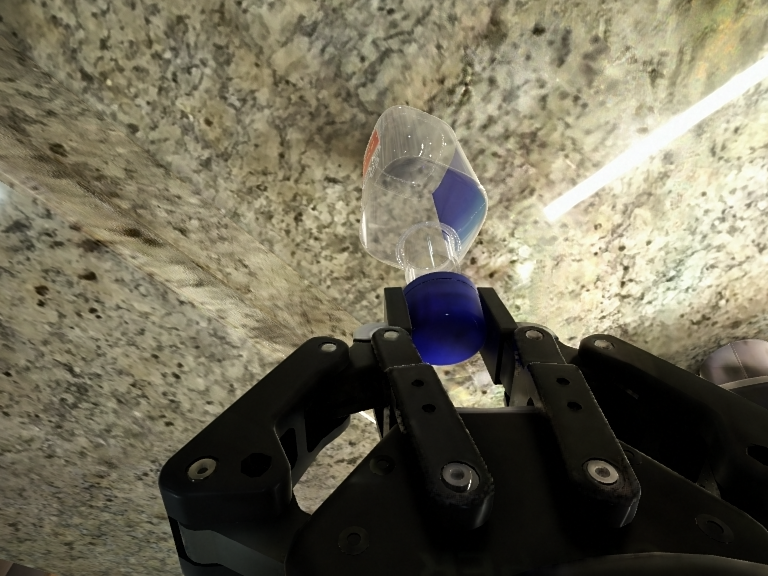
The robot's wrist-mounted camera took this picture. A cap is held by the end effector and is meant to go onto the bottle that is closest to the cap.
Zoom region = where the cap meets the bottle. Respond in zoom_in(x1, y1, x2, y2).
zoom_in(340, 210, 510, 380)
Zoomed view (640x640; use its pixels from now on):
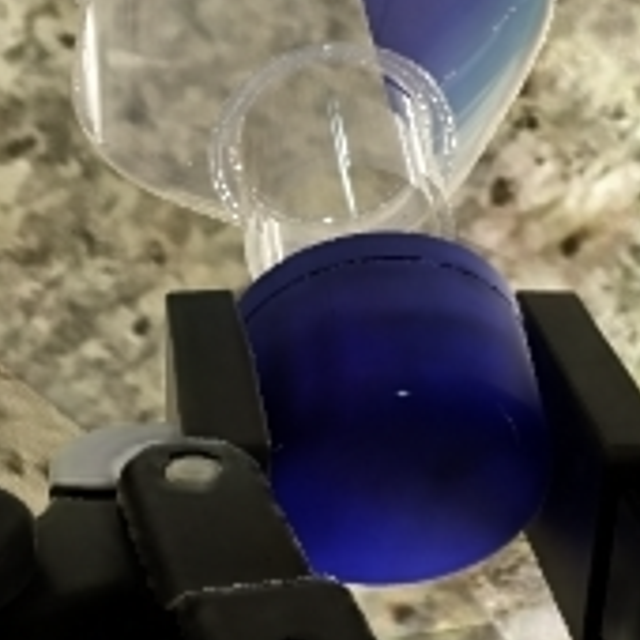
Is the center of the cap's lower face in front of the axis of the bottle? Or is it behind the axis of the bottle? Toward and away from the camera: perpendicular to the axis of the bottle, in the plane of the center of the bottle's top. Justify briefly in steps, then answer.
Leading end at (370, 340), bottle at (349, 243)
Gap along the axis ≈ 26.2 mm
Pushed straight on, it lands at (343, 205)
Its miss has a component of 38.0 px toward the viewer
Scale that way ≈ 6.91 px/mm
Offset = 38.0 / 6.91 = 5.5 mm
Answer: in front
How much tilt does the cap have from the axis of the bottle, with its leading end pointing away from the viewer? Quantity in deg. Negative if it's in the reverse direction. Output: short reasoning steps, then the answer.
Leading end at (370, 340)
20 mm back along its center line: (395, 488)
If it were straight, that would be at (395, 468)
The difference has a component of 20.3 px away from the viewer
At about 7.66 px/mm, that's 20.3 / 7.66 = 2.7 mm
Its back end leans asin(2.7 / 20) = 8° that way, so its leading end points toward the viewer
Answer: -8
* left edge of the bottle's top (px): (245, 263)
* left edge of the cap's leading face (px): (225, 365)
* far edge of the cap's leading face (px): (389, 435)
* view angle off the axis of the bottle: 35°
